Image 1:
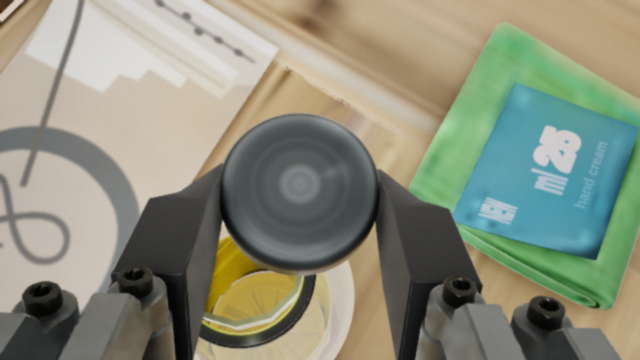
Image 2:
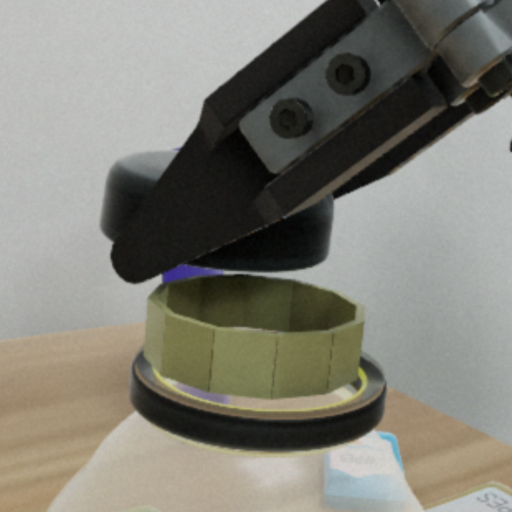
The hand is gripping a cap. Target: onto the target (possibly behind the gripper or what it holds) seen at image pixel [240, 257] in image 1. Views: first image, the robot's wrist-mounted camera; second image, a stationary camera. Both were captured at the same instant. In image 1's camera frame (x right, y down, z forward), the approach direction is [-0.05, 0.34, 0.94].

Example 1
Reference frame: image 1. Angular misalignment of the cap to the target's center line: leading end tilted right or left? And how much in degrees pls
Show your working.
Leading end at [299, 198]
10 mm back along its center line: [299, 187]
If it were straight, that would be at [300, 185]
The difference has a component of 0.3 px left
At about 4.05 px/mm, that's 0.3 / 4.05 = 0.1 mm
Its top leans asin(0.1 / 10) = 1° that way, so its leading end points right
=> 1 deg right

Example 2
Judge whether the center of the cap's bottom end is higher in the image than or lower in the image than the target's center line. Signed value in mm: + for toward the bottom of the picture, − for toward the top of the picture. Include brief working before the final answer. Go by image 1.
Leading end at [299, 198], target at [240, 257]
Gap along the axis ≈ 5.3 mm
Pushed straight on, it lands at [299, 204]
Its miss has a component of 53.6 px toward the top of the picture
Scale that way ≈ 3.63 px/mm
Offset = 53.6 / 3.63 = 14.8 mm
=> -14.8

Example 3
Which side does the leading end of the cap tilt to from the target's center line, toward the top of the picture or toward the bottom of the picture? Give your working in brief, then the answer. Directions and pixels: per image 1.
Leading end at [299, 198]
10 mm back along its center line: [299, 187]
If it were straight, that would be at [300, 185]
The difference has a component of 1.9 px toward the bottom of the picture
At about 3.82 px/mm, that's 1.9 / 3.82 = 0.5 mm
Its top leans asin(0.5 / 10) = 3° that way, so its leading end points toward the top of the picture
=> Up
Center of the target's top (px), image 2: [260, 301]
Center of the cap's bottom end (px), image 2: [216, 240]
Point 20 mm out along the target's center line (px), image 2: [272, 180]
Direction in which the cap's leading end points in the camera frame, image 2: [-0.16, 0.97, 0.18]
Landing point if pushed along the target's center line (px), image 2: [213, 268]

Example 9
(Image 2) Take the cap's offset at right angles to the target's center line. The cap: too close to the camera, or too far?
Too far

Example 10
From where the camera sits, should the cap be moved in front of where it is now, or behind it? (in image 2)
in front
